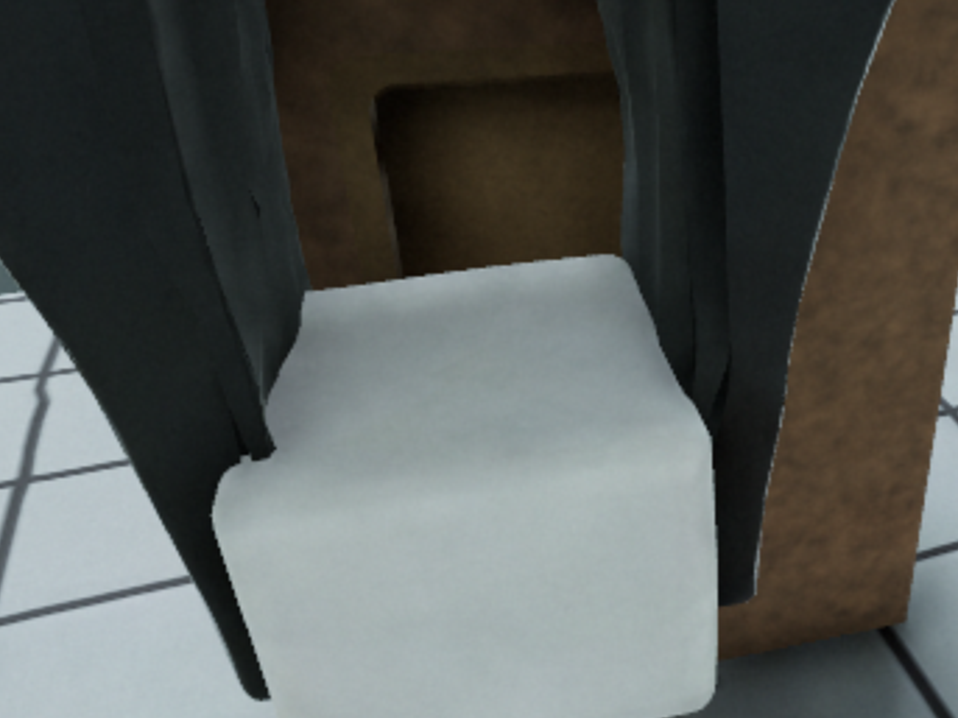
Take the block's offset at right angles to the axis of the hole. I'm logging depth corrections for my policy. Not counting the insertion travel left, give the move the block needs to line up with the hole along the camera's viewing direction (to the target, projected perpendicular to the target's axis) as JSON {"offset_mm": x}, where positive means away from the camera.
{"offset_mm": -4.4}
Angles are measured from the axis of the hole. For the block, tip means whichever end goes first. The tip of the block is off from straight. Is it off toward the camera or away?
away
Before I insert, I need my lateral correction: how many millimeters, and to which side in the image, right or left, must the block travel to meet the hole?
11.8 mm, right
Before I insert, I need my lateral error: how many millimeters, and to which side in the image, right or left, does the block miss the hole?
11.8 mm, left
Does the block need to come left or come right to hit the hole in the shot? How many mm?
Right, 11.8 mm
